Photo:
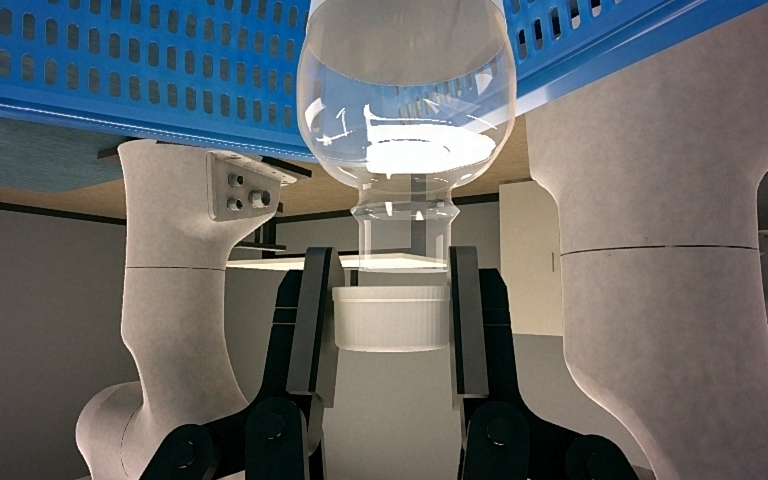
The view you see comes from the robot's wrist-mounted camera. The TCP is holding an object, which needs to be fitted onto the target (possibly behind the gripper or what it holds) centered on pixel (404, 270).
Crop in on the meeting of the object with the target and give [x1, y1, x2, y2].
[260, 170, 510, 420]
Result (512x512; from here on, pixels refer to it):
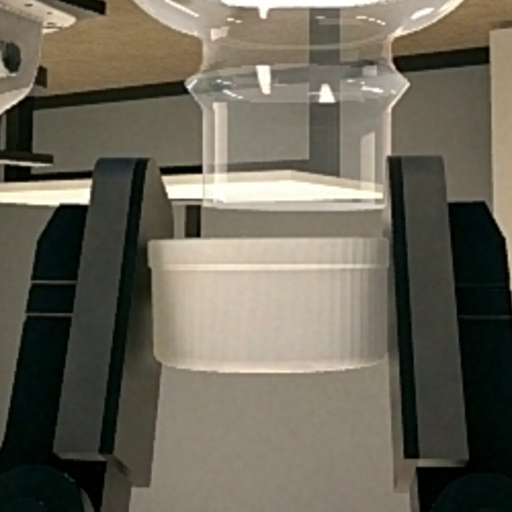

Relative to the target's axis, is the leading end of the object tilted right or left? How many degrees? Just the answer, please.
Left, 1°

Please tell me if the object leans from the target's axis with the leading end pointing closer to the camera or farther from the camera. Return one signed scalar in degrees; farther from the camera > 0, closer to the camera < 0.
1

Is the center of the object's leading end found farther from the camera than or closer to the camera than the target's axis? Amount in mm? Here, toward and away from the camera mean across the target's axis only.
Hard to tell from this view: somewhere between 12.0 mm closer and 10.0 mm farther. I'd look again from closer, or from another side.

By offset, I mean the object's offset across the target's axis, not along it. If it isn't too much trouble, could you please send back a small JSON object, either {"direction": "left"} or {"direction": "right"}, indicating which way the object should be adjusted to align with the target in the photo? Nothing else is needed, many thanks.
{"direction": "right"}

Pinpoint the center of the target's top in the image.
(295,206)

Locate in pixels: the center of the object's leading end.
(269,240)

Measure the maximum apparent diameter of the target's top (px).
187 px

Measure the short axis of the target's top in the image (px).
10 px

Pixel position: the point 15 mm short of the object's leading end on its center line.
(270,361)

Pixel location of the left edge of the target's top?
(201,205)

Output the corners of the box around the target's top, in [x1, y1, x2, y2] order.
[202, 201, 389, 210]

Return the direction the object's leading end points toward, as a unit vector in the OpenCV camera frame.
[-0.01, -0.99, 0.12]

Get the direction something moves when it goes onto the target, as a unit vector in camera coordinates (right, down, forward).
[0.01, -0.99, 0.11]

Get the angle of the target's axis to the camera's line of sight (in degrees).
87°

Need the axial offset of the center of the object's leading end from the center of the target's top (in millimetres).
4.6 mm

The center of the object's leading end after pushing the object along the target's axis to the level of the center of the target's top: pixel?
(269,203)
